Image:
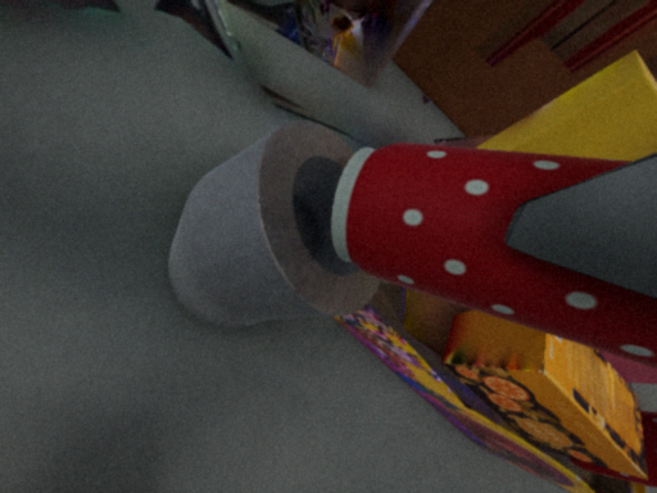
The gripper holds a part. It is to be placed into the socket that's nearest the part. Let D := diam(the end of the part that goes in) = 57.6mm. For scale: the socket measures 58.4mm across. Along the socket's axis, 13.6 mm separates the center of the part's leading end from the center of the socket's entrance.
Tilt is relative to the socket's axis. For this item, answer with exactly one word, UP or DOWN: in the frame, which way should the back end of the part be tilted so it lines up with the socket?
UP

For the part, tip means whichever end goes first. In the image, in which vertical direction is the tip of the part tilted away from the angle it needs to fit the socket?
Up
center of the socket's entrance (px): (336, 215)
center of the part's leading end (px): (360, 206)
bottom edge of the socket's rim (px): (354, 273)
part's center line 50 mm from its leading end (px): (480, 230)
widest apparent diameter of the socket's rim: 124 px
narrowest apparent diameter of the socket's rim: 71 px
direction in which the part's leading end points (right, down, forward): [-0.84, -0.24, 0.48]
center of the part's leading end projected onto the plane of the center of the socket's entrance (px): (337, 214)
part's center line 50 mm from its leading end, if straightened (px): (479, 168)
